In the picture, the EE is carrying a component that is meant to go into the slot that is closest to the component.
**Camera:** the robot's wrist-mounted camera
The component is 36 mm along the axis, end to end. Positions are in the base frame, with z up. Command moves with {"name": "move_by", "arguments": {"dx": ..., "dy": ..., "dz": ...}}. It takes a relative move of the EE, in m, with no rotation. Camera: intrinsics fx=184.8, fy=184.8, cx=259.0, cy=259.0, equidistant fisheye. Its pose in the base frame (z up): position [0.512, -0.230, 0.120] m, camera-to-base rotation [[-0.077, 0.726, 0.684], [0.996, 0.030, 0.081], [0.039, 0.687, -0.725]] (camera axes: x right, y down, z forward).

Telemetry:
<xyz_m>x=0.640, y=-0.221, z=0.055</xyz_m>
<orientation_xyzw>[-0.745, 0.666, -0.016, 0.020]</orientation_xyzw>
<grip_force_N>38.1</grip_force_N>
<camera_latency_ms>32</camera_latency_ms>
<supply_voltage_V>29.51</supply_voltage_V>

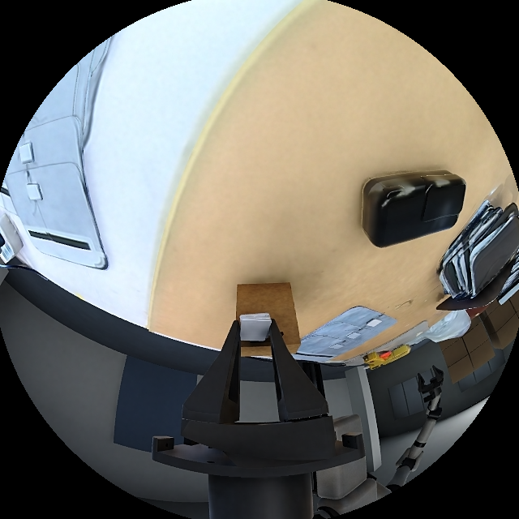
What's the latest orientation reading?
[-0.745, 0.666, -0.016, 0.020]

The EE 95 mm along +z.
{"name": "move_by", "arguments": {"dx": 0.000, "dy": 0.000, "dz": 0.095}}

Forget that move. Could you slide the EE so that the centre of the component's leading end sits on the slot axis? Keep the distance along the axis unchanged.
{"name": "move_by", "arguments": {"dx": -0.001, "dy": 0.009, "dz": 0.000}}
